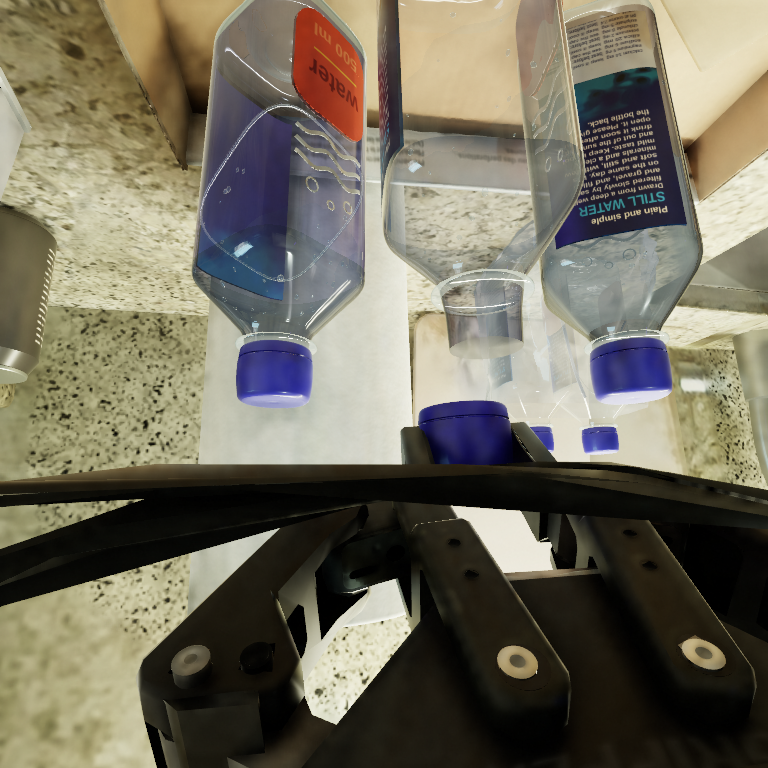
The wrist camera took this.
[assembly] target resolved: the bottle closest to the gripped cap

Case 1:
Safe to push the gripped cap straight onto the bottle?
Not yet. Shift the gripped cap 9 mm right and 12 mm towards the camera. Then push it straight on.
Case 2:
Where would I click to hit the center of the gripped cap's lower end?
(461, 409)
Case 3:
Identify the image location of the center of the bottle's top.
(485, 348)
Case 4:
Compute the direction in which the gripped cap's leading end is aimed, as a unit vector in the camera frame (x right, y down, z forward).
[-0.05, -0.97, 0.24]
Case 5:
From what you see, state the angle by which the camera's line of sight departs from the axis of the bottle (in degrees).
72°
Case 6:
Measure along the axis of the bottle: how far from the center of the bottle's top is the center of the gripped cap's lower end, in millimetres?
17 mm
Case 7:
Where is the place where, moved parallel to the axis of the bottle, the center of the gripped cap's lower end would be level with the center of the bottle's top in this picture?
(458, 361)
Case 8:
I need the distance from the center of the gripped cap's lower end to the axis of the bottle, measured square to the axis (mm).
15 mm
